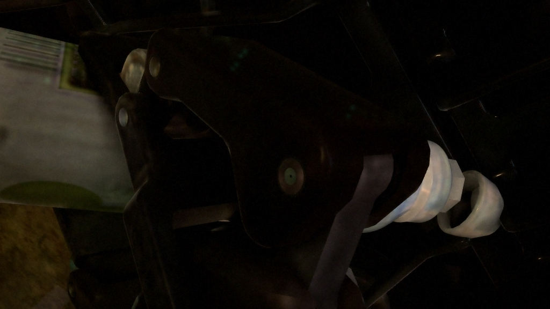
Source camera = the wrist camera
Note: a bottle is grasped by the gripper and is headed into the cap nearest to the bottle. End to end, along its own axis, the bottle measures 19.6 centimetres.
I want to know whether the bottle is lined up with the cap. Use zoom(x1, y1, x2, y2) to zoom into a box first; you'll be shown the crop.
zoom(400, 130, 520, 250)
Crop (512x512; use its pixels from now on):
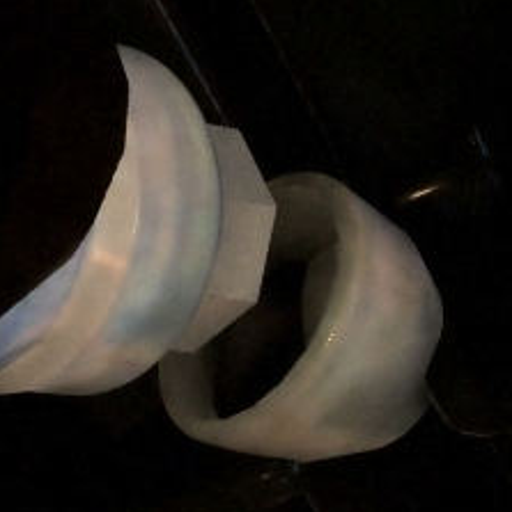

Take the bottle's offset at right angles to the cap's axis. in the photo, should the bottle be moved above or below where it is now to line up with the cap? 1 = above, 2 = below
2

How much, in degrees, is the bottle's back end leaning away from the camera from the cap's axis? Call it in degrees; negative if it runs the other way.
-17.6

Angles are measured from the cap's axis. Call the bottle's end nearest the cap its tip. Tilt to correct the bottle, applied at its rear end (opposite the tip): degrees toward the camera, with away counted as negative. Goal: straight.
-17.6°

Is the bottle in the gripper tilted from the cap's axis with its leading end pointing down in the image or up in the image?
up

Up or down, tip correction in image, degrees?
Down 13.1°

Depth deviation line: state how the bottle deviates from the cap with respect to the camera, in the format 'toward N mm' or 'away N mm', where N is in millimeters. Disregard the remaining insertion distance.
away 3.7 mm

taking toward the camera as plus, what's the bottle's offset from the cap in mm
-3.7 mm
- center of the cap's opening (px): (248, 301)
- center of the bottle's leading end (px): (182, 233)
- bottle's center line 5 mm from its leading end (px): (147, 227)
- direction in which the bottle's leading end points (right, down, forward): [0.89, 0.14, 0.43]
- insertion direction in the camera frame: [0.89, 0.42, 0.17]
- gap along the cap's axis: 8.5 mm
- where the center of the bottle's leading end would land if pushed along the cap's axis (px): (247, 264)
